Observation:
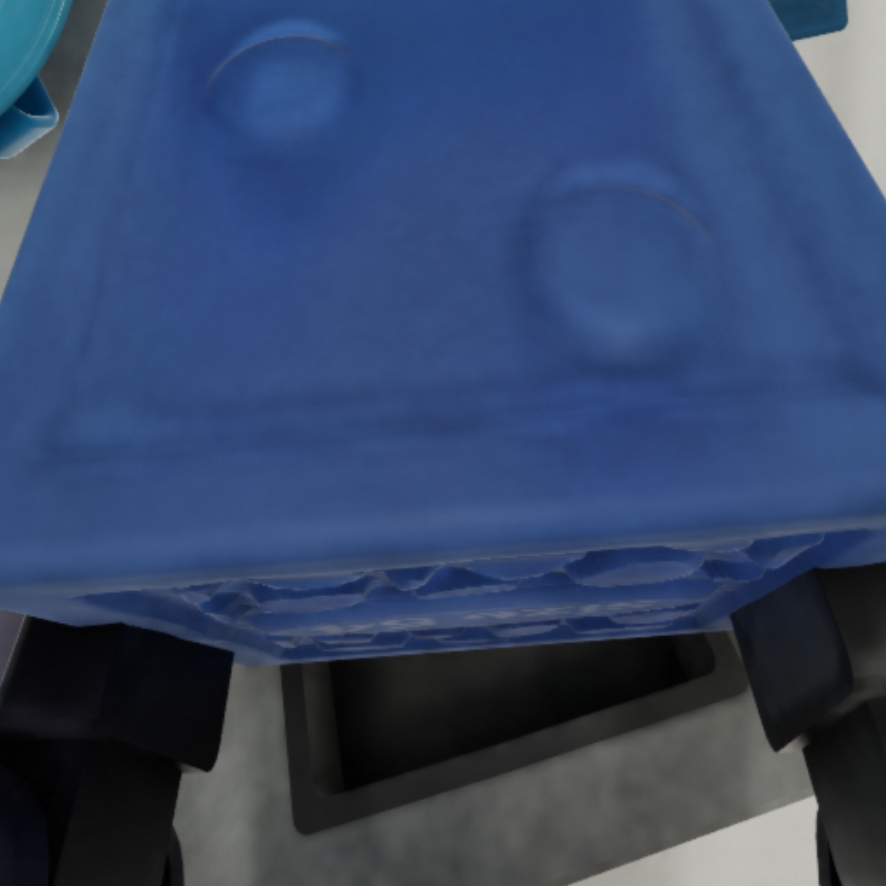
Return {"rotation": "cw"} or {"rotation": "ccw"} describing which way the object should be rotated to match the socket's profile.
{"rotation": "ccw"}

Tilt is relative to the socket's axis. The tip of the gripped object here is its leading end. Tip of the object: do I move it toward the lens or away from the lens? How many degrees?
Toward the lens, 6.0°

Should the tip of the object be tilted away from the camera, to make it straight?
No

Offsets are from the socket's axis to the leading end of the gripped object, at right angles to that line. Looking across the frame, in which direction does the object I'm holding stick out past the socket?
To the right.

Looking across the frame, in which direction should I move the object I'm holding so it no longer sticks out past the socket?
To the left.

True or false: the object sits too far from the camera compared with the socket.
True

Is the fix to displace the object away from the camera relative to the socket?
No

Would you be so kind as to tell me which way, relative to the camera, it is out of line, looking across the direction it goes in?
Away from the camera
